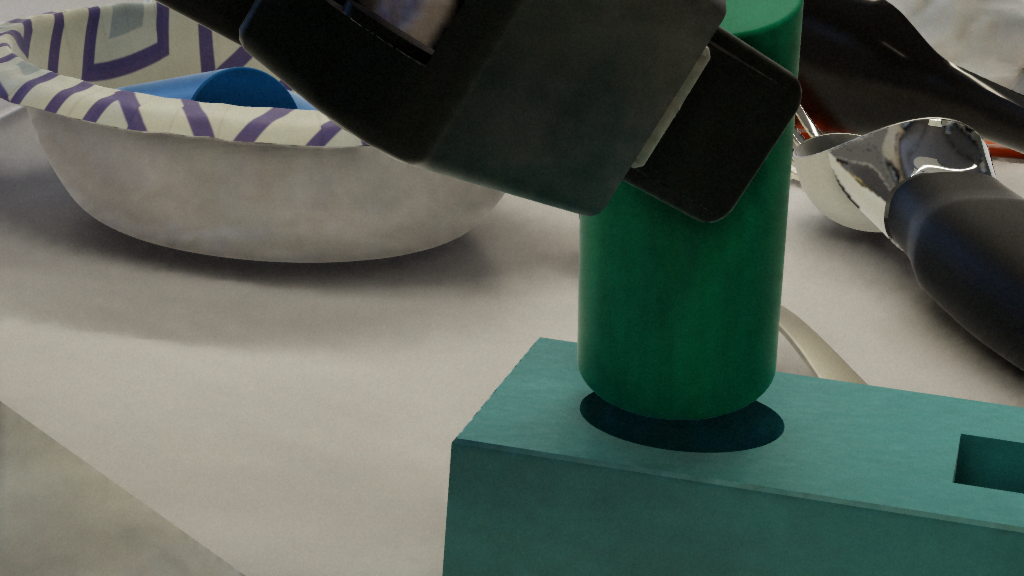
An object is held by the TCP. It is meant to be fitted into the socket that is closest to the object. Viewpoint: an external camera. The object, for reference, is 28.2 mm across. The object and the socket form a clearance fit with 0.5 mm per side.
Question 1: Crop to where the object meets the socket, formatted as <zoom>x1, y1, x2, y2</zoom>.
<zoom>490, 170, 880, 560</zoom>
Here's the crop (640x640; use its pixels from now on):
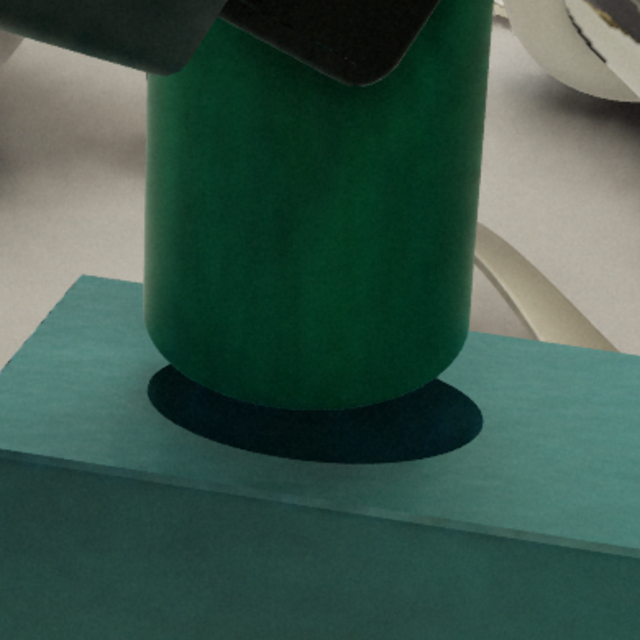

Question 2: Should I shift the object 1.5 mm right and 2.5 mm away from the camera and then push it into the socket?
No. That move goes the wrong way. Swing the object's rear end 2 degrees right and 16 degrees away from the camera, pivoting on its leading end. Move the object 1.5 mm right and 2.5 mm toward the camera. Then push it straight in.
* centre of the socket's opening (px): (314, 403)
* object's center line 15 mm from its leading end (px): (312, 171)
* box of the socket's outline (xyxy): [147, 348, 482, 463]
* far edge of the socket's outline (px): (319, 350)
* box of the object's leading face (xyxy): [143, 229, 468, 413]
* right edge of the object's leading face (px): (469, 329)
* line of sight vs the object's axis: 56 degrees
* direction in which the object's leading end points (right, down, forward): [0.00, 0.84, 0.54]
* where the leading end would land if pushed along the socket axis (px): (298, 392)
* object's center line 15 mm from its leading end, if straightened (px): (321, 152)
